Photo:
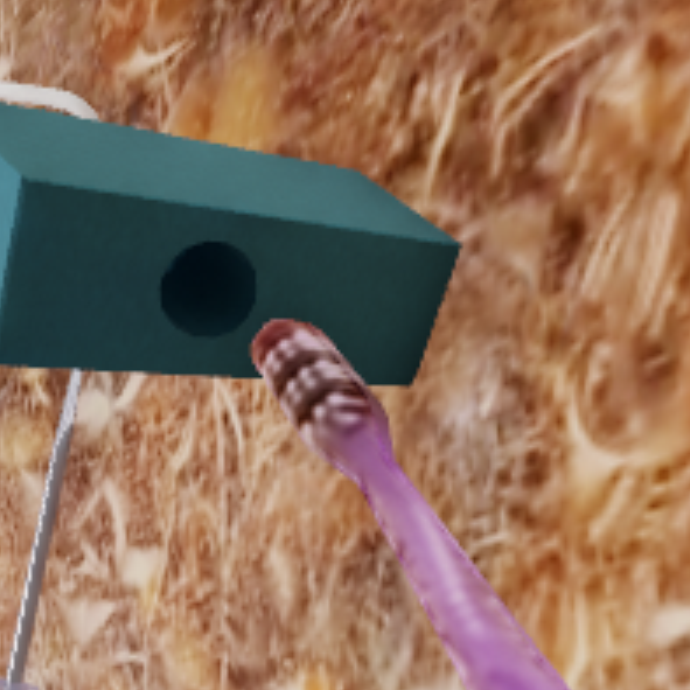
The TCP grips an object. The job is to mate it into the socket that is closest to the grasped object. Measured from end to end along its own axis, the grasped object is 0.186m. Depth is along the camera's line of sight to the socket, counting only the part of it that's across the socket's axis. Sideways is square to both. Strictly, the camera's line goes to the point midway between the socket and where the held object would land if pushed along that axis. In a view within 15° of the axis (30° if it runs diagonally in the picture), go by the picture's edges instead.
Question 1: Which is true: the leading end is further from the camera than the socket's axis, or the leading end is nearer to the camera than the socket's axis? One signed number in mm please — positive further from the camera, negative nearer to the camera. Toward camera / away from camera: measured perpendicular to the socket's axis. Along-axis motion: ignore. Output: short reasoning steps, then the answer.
Leading end at [281, 336], socket at [209, 292]
Gap along the axis ≈ 24.9 mm
Pushed straight in, it lands at [210, 271]
Its miss has a component of 12.7 px nearer to the camera
Scale that way ≈ 4.88 px/mm
Offset = 12.7 / 4.88 = 2.6 mm
So: -2.6

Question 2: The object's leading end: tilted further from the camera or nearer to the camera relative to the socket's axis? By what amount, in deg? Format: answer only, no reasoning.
3° further

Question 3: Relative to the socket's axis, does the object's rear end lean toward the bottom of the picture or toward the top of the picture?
down

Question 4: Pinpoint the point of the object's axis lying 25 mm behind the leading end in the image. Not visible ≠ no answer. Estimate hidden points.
[340, 424]

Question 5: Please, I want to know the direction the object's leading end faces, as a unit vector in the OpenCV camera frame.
[-0.46, -0.66, 0.60]
